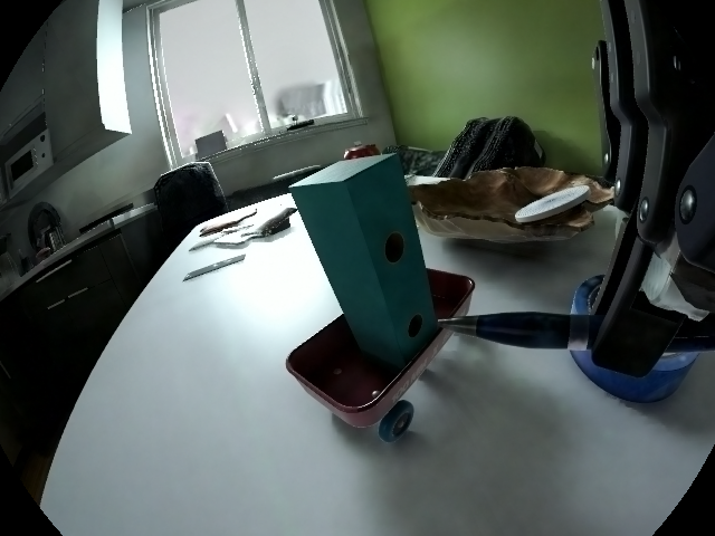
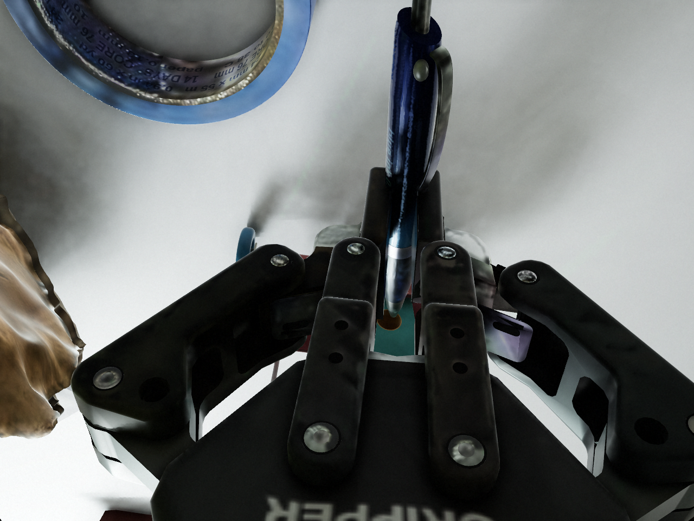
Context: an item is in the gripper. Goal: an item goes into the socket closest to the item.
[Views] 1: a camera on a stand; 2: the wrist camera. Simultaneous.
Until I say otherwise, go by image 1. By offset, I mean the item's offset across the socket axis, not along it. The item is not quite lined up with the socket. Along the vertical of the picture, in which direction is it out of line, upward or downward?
Upward

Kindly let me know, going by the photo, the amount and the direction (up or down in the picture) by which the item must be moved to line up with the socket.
Down, 3.9 mm

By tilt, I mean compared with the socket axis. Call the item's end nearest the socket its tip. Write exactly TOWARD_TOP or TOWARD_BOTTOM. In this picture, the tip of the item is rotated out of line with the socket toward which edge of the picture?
TOWARD_BOTTOM

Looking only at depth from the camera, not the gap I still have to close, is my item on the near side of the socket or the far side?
It's on the near side.

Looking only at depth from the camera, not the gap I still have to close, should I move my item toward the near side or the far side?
Toward the far side.

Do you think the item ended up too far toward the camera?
Yes
